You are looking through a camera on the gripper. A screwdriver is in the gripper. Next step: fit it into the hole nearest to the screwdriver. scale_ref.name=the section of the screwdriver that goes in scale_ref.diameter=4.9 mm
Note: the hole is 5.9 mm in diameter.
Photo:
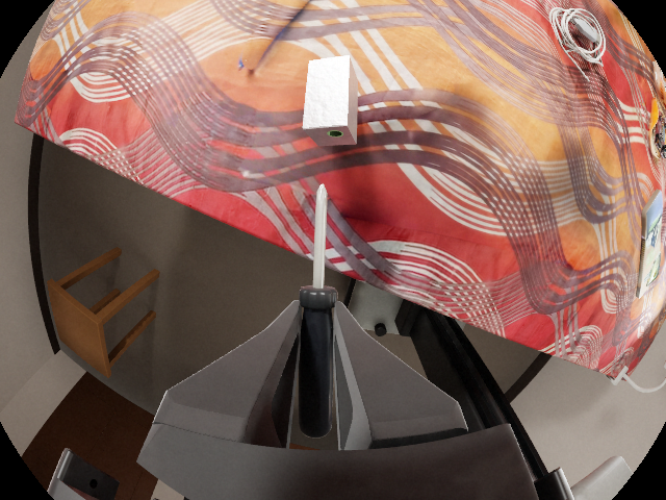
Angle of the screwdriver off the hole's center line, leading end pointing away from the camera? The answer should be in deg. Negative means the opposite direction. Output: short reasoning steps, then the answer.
If it were straight, the screwdriver would be seen about 77° from end-on
It's seen about 78° from end-on
Its back end leans 78 - 77 = 1° away from the camera, so its leading end points toward the camera
Final answer: -1

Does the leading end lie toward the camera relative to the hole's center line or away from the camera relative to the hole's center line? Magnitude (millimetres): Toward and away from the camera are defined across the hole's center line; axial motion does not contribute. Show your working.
Leading end at x=322, y=184, hole at x=335, y=133
Gap along the axis ≈ 22.7 mm
Pushed straight in, it lands at x=325, y=136
Its miss has a component of 3.1 px away from the camera
Scale that way ≈ 0.87 px/mm
Offset = 3.1 / 0.87 = 3.6 mm
Final answer: 3.6 mm away

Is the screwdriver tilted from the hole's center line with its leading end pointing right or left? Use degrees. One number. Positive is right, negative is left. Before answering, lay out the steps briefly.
Leading end at x=322, y=184
50 mm back along its center line: x=317, y=299
If it were straight, that would be at x=317, y=299
The difference has a component of 0.2 px right
At about 2.29 px/mm, that's 0.2 / 2.29 = 0.1 mm
Its back end leans asin(0.1 / 50) = 0° that way
Final answer: 0
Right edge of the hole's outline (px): x=341, y=134
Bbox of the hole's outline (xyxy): [328, 131, 341, 136]
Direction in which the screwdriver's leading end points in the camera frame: [0.04, -1.00, -0.04]
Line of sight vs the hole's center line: 66°
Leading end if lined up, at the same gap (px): x=332, y=182
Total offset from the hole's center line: 5.7 mm
